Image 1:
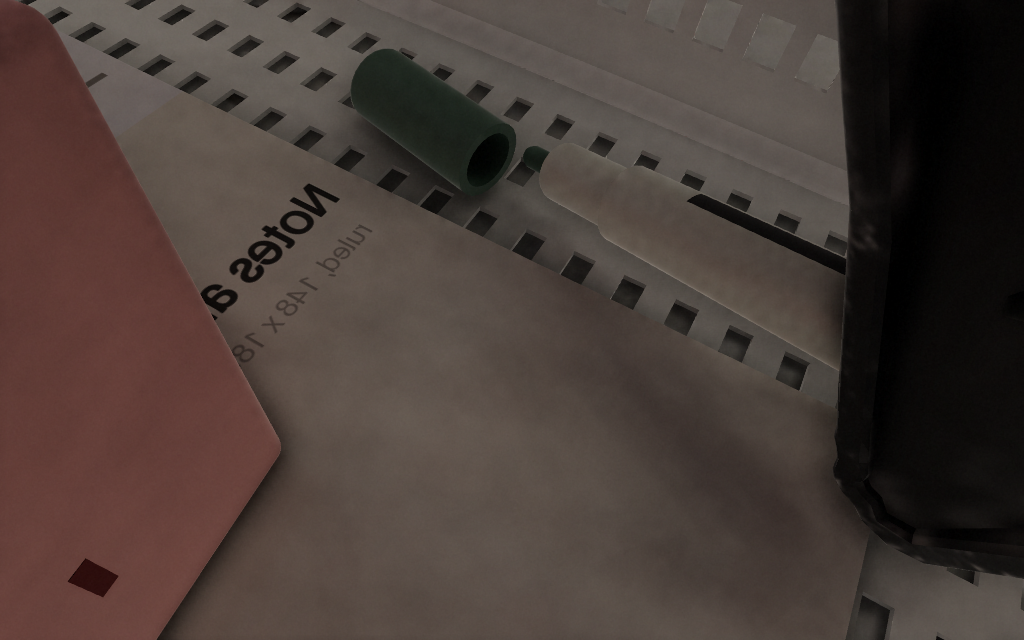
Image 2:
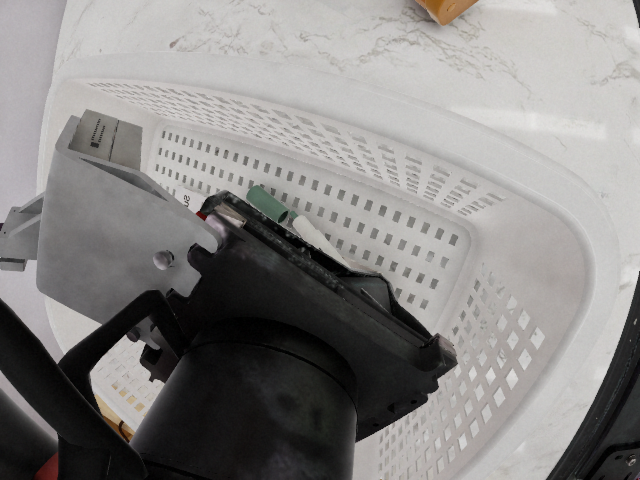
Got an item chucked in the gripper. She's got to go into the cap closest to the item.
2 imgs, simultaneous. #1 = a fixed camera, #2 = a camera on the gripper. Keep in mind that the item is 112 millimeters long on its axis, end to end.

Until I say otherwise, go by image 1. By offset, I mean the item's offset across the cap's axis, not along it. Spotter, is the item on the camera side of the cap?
No

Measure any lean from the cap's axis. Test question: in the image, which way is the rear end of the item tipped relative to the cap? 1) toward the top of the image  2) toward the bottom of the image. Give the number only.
1

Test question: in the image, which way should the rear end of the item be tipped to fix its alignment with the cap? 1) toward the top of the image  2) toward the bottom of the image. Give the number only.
2

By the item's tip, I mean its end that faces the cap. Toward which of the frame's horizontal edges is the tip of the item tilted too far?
Toward the bottom edge

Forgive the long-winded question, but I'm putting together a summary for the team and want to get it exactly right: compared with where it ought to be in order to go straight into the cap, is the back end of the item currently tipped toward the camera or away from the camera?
Toward

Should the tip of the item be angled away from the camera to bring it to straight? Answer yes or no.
no

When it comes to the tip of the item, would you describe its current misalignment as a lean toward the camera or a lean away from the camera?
Away

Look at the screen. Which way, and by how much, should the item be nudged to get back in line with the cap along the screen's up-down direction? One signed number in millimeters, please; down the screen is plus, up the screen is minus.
+5 mm
